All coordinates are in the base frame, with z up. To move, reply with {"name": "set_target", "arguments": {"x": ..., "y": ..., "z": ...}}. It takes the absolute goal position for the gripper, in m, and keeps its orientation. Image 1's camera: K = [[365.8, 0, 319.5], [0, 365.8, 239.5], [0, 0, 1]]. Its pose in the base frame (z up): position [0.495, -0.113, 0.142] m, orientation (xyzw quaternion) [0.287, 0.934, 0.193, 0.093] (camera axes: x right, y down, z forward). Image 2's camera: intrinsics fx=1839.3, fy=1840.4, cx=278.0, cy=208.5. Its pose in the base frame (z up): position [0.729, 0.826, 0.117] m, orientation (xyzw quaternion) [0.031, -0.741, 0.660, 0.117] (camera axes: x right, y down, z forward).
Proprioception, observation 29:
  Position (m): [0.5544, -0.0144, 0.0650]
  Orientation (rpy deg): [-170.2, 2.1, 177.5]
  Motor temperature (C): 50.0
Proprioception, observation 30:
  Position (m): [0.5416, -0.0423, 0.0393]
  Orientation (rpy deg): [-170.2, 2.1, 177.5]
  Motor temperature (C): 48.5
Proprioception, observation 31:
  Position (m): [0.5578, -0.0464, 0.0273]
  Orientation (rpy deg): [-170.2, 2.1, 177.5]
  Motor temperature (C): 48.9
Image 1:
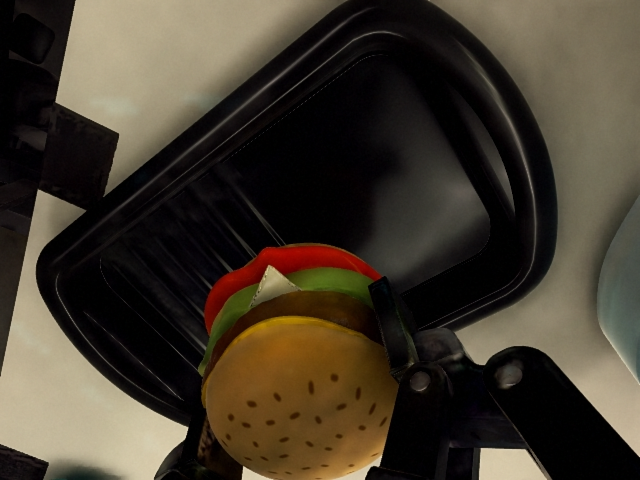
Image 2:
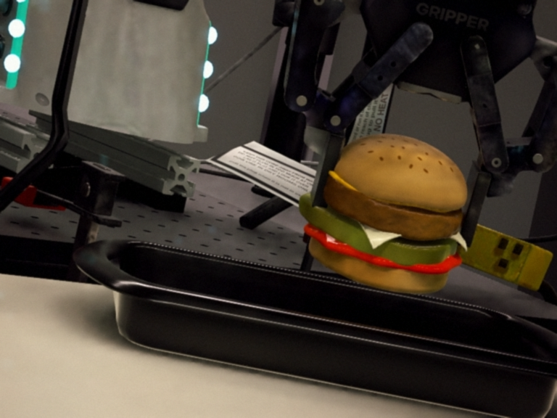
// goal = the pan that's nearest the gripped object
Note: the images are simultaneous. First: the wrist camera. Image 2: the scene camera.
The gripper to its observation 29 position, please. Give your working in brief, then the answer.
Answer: Now at [0.5578, -0.0464, 0.0273]
Move by [-0.0034, 0.0320, 0.0377]
x: 0.5578 - 0.0034 = 0.5544
y: -0.0464 + 0.0320 = -0.0144
z: 0.0273 + 0.0377 = 0.0650
=> {"name": "set_target", "arguments": {"x": 0.5544, "y": -0.0144, "z": 0.0650}}
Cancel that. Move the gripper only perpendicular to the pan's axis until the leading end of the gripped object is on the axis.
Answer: {"name": "set_target", "arguments": {"x": 0.5715, "y": -0.0572, "z": 0.0273}}
